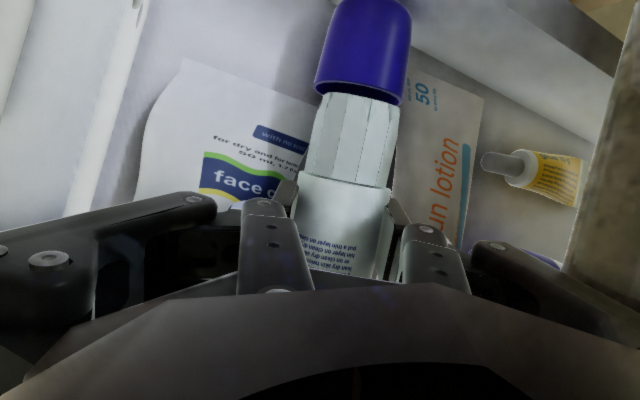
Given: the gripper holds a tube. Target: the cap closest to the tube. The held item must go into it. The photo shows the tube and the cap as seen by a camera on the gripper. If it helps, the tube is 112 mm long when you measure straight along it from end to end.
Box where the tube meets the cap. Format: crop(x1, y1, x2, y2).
crop(290, 0, 640, 350)
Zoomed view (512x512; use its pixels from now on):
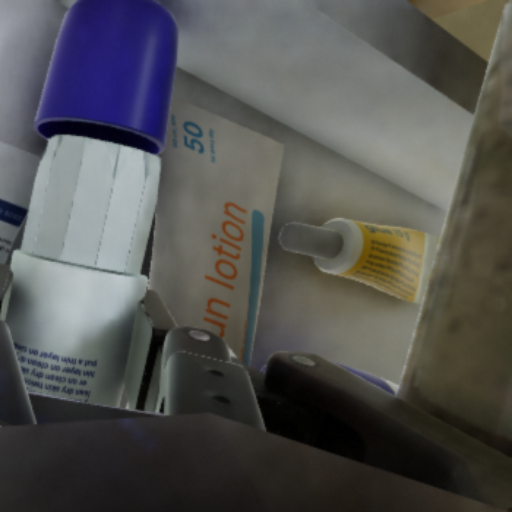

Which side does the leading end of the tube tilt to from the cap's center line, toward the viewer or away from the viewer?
Toward

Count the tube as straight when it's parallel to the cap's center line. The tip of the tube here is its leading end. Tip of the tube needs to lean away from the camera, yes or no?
Yes

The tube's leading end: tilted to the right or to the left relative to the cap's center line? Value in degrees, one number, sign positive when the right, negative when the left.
0

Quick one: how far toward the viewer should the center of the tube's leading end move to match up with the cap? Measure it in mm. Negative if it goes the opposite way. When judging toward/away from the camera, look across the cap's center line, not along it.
-8.0

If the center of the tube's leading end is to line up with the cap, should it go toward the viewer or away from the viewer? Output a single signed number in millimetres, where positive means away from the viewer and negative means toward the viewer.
8.0
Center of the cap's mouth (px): (97, 139)
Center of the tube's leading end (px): (103, 150)
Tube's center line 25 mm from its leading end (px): (83, 245)
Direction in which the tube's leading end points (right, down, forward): [0.20, -0.97, -0.12]
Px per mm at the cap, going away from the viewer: 0.9
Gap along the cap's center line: 4.2 mm
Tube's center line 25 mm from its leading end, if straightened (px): (83, 245)
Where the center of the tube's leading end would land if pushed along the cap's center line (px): (106, 134)
